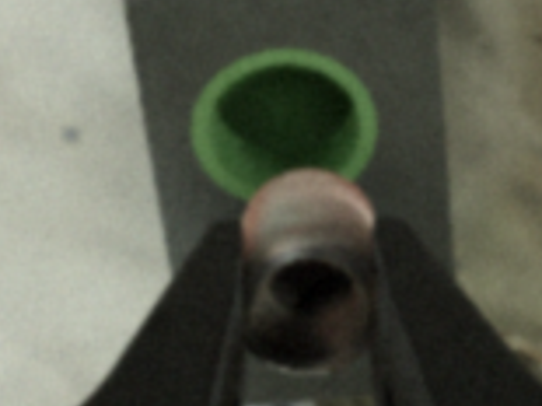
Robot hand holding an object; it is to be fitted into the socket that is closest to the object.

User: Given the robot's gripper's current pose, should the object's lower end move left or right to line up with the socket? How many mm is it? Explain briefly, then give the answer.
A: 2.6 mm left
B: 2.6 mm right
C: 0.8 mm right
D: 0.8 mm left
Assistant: Leading end at (308, 230), socket at (284, 130)
Gap along the axis ≈ 20.9 mm
Pushed straight in, it lands at (305, 129)
Its miss has a component of 21.3 px right
Scale that way ≈ 8.26 px/mm
Offset = 21.3 / 8.26 = 2.6 mm
Answer: A
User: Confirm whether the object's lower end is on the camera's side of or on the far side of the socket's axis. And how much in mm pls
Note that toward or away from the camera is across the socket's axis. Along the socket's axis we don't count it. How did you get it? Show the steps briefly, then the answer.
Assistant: Leading end at (308, 230), socket at (284, 130)
Gap along the axis ≈ 20.9 mm
Pushed straight in, it lands at (305, 129)
Its miss has a component of 0.1 px towards the camera
Scale that way ≈ 7.27 px/mm
Offset = 0.1 / 7.27 = 0.0 mm
Answer: 0.0 mm
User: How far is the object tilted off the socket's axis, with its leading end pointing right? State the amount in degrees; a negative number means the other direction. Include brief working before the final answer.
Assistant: Leading end at (308, 230)
10 mm back along its center line: (311, 274)
If it were straight, that would be at (310, 291)
The difference has a component of 0.8 px right
At about 10.44 px/mm, that's 0.8 / 10.44 = 0.1 mm
Its back end leans asin(0.1 / 10) = 1° that way, so its leading end points left
Answer: -1
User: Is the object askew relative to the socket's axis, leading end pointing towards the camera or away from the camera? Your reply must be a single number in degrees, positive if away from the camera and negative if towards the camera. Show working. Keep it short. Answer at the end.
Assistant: If it were straight, the object would be seen about 35° from end-on
It's seen about 24° from end-on
Its back end leans 35 - 24 = 11° towards the camera, so its leading end points away from the camera
Answer: 11
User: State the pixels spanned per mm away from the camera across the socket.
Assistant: 7.3
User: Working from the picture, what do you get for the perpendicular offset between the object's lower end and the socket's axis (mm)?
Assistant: 2.6 mm
